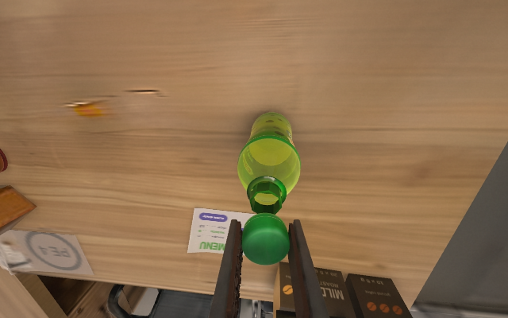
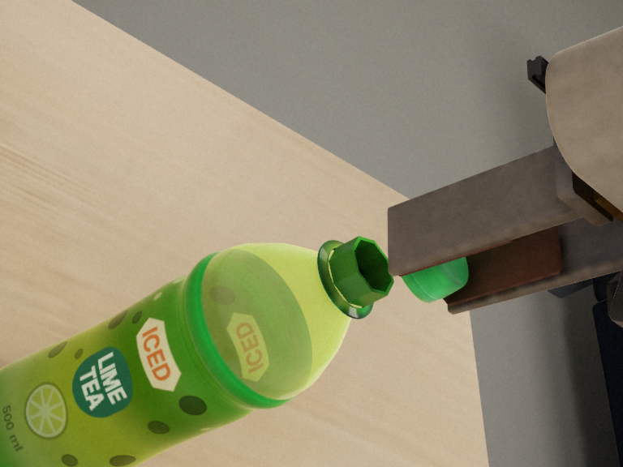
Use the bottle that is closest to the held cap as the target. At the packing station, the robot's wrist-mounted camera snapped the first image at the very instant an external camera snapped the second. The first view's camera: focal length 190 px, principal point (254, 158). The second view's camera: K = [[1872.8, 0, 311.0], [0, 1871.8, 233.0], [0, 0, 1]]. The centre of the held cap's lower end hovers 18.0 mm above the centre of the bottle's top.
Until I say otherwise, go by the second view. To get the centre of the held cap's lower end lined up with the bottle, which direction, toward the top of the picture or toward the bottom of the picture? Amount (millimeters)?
Up, 7.3 mm
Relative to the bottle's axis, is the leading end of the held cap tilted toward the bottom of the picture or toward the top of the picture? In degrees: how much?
Down, 0.9 degrees
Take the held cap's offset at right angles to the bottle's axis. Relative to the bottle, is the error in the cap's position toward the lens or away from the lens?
Toward the lens
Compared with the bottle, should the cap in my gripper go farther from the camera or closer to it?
It should go farther from the camera.
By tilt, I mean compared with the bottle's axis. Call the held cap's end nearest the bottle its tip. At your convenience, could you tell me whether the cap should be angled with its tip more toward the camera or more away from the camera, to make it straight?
Away
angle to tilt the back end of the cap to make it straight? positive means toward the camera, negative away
+7.1°
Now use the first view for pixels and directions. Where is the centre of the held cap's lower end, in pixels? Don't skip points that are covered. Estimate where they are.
(264, 230)
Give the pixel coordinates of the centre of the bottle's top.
(265, 203)
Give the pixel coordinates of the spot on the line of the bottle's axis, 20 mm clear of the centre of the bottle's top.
(264, 223)
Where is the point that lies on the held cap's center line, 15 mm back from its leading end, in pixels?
(265, 248)
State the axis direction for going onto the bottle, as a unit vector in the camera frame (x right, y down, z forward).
[0.11, -0.41, 0.91]
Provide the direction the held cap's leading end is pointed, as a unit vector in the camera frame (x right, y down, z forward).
[0.02, -0.33, 0.94]
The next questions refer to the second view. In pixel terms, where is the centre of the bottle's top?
(373, 265)
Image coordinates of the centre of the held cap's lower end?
(413, 267)
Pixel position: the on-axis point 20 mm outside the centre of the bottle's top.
(414, 244)
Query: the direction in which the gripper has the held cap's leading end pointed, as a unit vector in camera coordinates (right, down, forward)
[-0.80, 0.43, 0.42]
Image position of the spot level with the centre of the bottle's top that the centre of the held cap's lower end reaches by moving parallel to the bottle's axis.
(376, 285)
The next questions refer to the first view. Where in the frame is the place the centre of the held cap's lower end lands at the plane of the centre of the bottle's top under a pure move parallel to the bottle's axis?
(266, 213)
